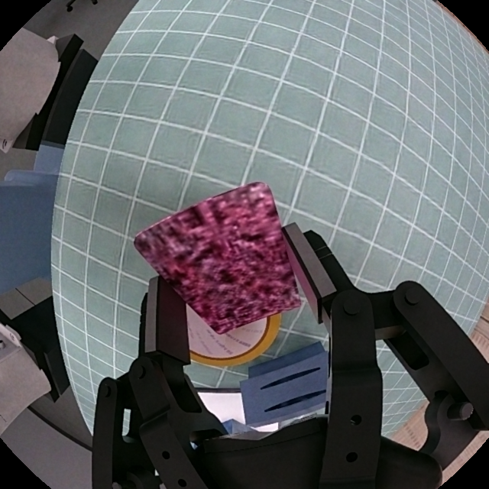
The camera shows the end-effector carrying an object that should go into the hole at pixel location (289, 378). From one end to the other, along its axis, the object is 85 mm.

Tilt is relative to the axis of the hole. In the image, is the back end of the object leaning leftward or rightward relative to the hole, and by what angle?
Rightward, 4°
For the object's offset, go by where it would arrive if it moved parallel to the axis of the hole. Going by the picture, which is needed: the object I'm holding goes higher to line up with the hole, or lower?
lower
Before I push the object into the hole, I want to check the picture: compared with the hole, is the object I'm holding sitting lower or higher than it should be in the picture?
higher
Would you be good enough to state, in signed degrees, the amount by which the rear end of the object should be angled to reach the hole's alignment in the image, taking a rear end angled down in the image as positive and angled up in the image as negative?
-9°
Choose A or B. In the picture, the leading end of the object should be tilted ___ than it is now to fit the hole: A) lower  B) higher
A
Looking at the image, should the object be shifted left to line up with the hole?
Yes
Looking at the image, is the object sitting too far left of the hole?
No
